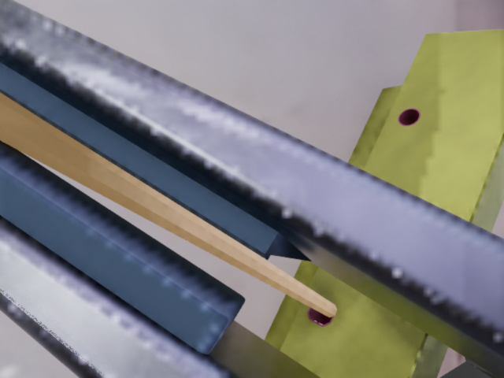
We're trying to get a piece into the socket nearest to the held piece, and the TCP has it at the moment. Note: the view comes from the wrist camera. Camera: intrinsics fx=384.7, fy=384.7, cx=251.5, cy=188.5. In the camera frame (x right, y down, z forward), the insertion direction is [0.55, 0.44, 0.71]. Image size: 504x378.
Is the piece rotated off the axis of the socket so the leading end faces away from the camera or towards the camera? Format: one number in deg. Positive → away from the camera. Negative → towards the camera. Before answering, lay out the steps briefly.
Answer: If it were straight, the piece would be seen about 26° from end-on
It's seen about 29° from end-on
Its tail end leans 29 - 26 = 3° away from the camera, so its leading end points towards the camera
So: -3

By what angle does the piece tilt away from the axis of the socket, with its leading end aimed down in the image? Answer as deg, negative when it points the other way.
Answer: 1

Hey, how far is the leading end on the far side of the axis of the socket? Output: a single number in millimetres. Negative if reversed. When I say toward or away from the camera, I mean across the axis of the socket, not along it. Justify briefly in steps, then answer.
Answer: Leading end at [329, 309], socket at [321, 312]
Gap along the axis ≈ 2.4 mm
Pushed straight in, it lands at [332, 311]
Its miss has a component of 9.5 px towards the camera
Scale that way ≈ 2.9 px/mm
Offset = 9.5 / 2.9 = 3.3 mm
So: -3.3
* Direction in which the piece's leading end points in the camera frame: [0.58, 0.47, 0.67]
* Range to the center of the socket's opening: 13.4 cm
